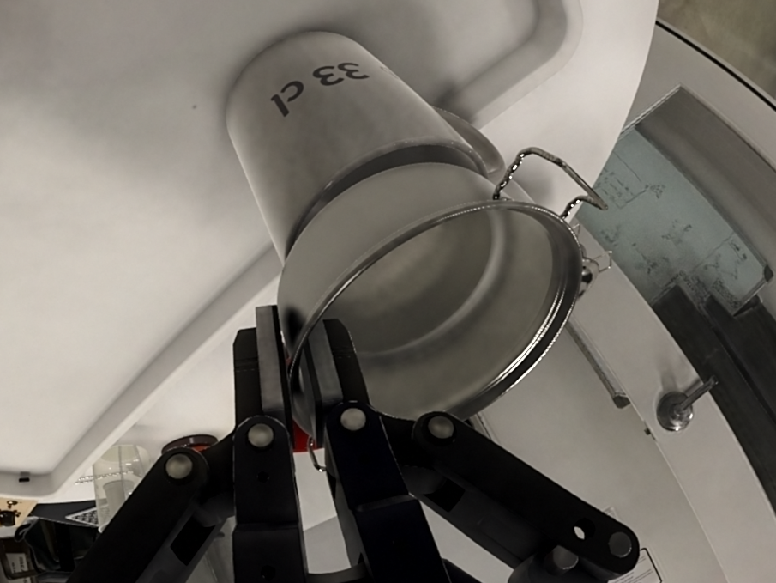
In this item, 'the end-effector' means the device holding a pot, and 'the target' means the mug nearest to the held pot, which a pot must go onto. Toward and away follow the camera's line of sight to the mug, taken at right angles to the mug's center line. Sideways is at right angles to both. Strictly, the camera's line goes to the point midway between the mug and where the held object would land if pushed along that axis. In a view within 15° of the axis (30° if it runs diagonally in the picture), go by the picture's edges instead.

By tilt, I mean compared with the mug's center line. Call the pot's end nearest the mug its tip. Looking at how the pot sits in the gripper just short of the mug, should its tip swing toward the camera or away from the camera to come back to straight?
Its tip should swing 12° toward the camera.

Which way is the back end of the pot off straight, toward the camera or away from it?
Toward the camera, by 12°.

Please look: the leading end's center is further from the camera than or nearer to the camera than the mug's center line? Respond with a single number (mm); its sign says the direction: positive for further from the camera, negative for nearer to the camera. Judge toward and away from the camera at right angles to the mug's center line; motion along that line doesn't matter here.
5.4

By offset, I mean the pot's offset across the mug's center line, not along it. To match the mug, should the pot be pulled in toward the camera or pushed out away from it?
Pulled in

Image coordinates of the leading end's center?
(399, 275)

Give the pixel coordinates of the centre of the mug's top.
(395, 235)

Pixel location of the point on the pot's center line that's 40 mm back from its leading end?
(455, 357)

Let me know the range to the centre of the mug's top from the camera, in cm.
15.5 cm

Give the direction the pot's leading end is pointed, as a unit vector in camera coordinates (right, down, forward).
[-0.35, -0.65, 0.68]

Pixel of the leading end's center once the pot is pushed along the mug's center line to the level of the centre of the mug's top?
(385, 252)

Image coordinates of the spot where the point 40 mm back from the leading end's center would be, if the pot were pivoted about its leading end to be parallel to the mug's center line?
(455, 370)
